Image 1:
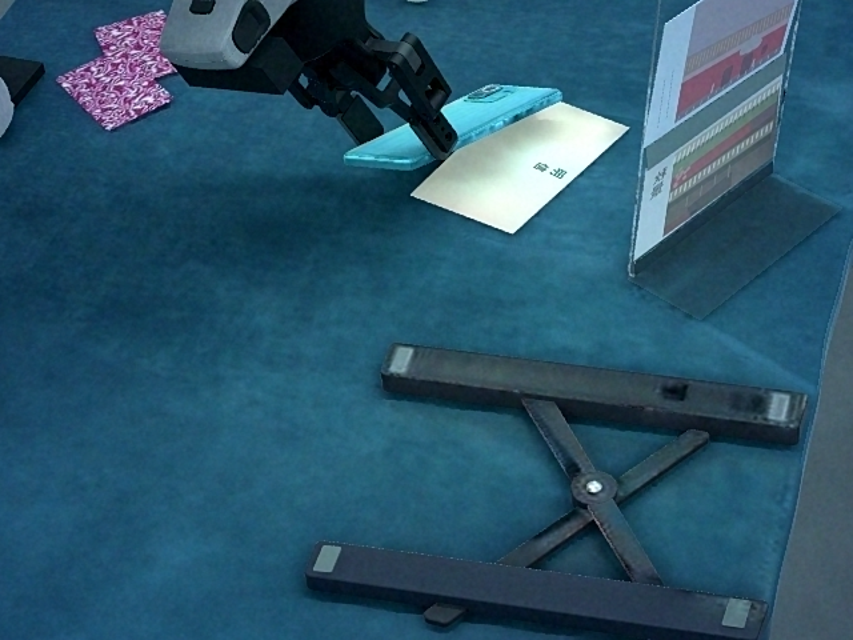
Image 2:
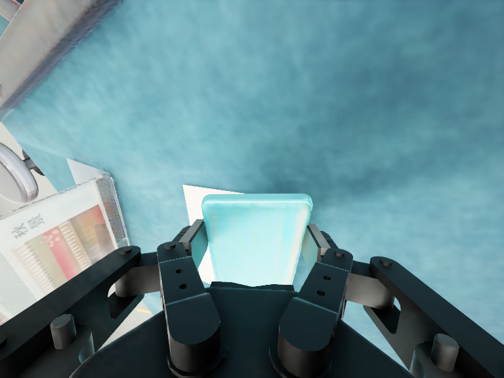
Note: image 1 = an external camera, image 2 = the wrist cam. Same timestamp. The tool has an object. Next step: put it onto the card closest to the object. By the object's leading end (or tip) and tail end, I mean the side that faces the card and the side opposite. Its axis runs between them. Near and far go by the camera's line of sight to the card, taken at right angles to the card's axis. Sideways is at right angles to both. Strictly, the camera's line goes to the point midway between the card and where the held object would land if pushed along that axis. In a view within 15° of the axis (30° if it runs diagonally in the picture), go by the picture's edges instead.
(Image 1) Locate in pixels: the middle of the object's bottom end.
(455,131)
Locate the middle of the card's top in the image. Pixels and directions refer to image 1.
(518,159)
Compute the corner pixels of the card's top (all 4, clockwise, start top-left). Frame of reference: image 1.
(404,192), (521,86), (631,126), (516,237)
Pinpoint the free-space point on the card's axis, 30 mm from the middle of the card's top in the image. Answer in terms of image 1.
(516,124)
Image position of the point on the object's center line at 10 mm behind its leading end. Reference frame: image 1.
(453,117)
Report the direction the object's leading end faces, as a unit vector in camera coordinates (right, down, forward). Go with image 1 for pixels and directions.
[0.18, 0.92, 0.35]
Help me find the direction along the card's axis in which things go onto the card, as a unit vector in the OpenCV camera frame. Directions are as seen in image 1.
[0.08, 0.74, 0.67]
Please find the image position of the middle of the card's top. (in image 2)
(230,249)
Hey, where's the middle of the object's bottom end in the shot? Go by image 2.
(252,260)
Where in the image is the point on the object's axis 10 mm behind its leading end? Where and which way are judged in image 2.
(251,271)
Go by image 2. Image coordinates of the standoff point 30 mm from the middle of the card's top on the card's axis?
(216,272)
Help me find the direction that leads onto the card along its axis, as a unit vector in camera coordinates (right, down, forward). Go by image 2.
[0.34, -0.48, 0.81]
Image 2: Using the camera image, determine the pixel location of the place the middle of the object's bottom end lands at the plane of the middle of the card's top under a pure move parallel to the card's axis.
(262,238)
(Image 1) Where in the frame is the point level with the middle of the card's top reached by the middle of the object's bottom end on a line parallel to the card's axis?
(458,162)
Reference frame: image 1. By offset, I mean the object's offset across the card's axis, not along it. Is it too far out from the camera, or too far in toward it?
Too far out from the camera, 2 mm.
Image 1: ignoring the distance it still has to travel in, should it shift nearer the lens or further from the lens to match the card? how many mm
nearer the lens, 2 mm
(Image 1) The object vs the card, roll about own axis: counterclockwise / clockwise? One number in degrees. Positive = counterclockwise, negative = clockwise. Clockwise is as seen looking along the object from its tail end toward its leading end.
-4.1
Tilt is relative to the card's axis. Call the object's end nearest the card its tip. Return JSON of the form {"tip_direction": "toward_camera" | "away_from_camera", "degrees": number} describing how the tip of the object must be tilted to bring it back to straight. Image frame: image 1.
{"tip_direction": "away_from_camera", "degrees": 20.7}
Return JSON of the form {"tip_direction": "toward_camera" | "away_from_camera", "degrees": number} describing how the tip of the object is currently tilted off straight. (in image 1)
{"tip_direction": "toward_camera", "degrees": 20.7}
